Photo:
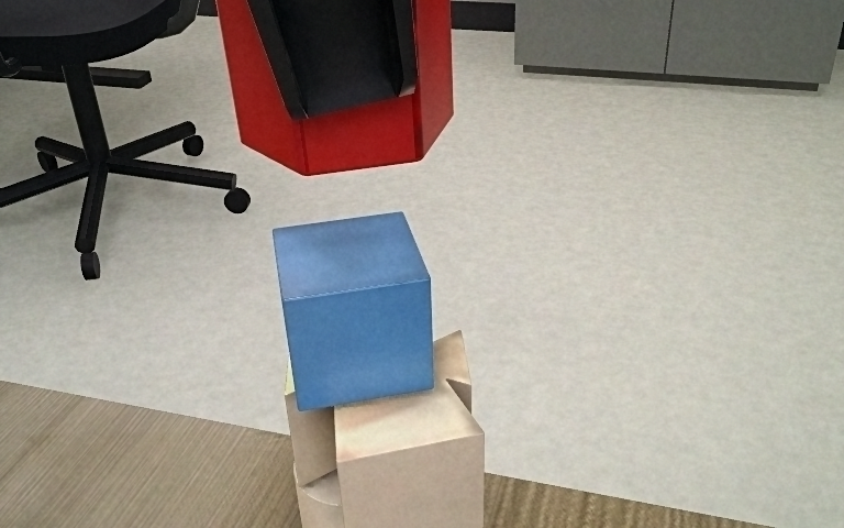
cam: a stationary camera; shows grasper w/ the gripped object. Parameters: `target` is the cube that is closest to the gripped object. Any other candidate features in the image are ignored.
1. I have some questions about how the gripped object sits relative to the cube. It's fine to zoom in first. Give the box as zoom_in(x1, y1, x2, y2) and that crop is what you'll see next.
zoom_in(160, 70, 520, 430)
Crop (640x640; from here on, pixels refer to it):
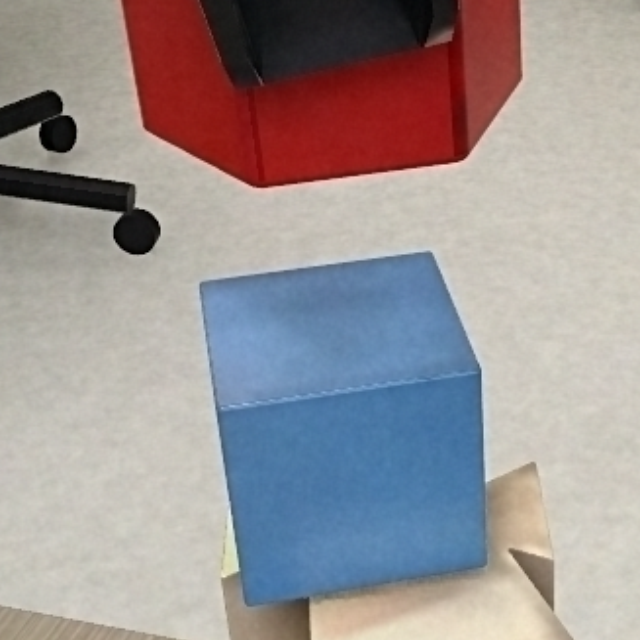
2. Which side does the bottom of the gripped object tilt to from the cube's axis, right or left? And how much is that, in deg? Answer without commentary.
Right, 1°
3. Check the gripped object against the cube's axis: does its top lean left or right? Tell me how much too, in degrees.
Left, 1°
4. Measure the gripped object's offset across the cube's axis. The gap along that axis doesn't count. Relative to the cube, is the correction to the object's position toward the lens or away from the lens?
Toward the lens
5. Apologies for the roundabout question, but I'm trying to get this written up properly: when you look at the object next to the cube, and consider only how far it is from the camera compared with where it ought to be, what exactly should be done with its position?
Move it closer to the camera
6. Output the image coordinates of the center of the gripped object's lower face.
(337, 106)
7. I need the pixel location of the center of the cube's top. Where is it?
(332, 322)
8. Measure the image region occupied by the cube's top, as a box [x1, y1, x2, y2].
[196, 247, 484, 409]
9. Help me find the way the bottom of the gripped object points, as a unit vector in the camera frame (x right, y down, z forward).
[0.05, 0.85, 0.53]
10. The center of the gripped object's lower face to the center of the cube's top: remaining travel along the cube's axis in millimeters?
24.5 mm
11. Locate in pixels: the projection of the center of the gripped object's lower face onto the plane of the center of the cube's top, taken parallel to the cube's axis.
(353, 288)
